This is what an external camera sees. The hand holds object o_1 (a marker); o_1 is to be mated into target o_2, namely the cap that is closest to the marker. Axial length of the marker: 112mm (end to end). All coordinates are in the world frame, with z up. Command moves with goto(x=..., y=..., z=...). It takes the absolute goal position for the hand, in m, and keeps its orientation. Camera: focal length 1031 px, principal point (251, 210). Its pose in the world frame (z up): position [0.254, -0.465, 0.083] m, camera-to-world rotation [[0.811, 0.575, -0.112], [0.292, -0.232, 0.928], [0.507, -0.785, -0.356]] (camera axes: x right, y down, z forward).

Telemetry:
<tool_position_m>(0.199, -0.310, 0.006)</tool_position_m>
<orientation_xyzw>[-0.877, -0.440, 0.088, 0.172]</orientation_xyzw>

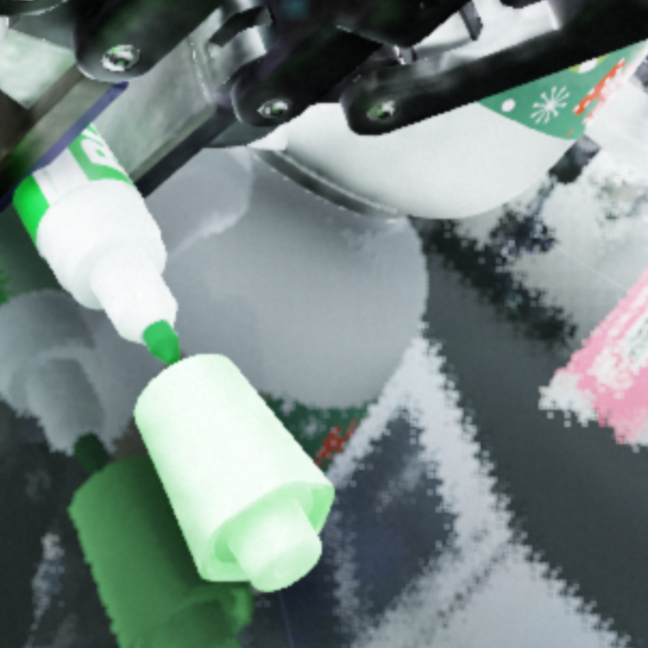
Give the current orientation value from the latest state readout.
[-0.877, -0.440, 0.088, 0.172]

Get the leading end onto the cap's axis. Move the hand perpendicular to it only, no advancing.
goto(x=0.199, y=-0.310, z=0.004)
